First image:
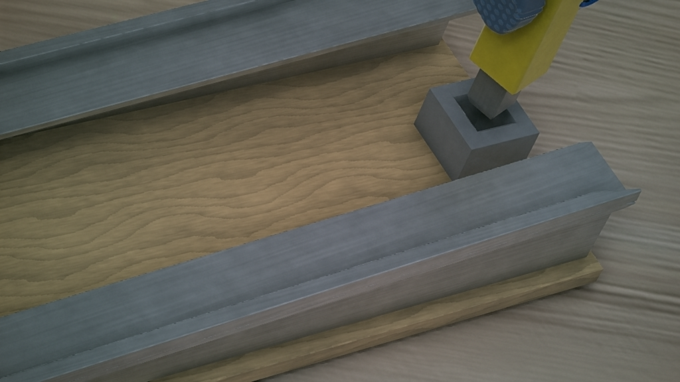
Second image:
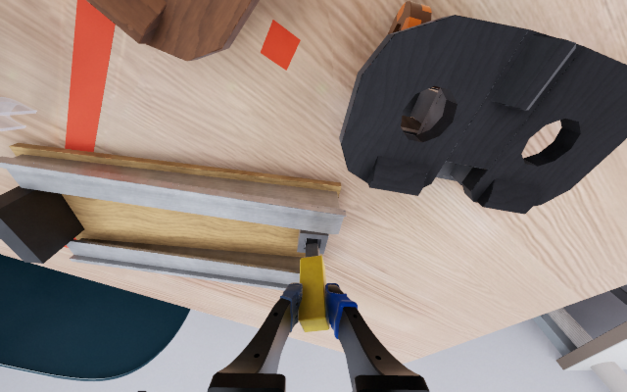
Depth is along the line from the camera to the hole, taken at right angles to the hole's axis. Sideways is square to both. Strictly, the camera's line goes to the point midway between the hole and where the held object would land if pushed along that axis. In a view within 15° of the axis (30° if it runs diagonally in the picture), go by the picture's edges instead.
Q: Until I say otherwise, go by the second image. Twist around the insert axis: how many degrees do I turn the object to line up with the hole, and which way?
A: 19.1°, clockwise
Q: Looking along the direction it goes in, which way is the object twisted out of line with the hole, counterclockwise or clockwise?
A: It's twisted 19.1° counterclockwise out of line.
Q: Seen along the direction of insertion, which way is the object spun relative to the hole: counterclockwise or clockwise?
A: It's spun counterclockwise.
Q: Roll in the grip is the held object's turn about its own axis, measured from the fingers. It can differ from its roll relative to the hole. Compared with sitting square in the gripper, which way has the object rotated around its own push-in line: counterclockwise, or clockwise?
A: It has rotated counterclockwise, by 13.7 degrees.
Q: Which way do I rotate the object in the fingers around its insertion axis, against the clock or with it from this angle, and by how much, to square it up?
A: With the clock, 13.7°
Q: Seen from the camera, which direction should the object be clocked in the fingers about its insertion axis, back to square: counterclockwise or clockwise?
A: clockwise
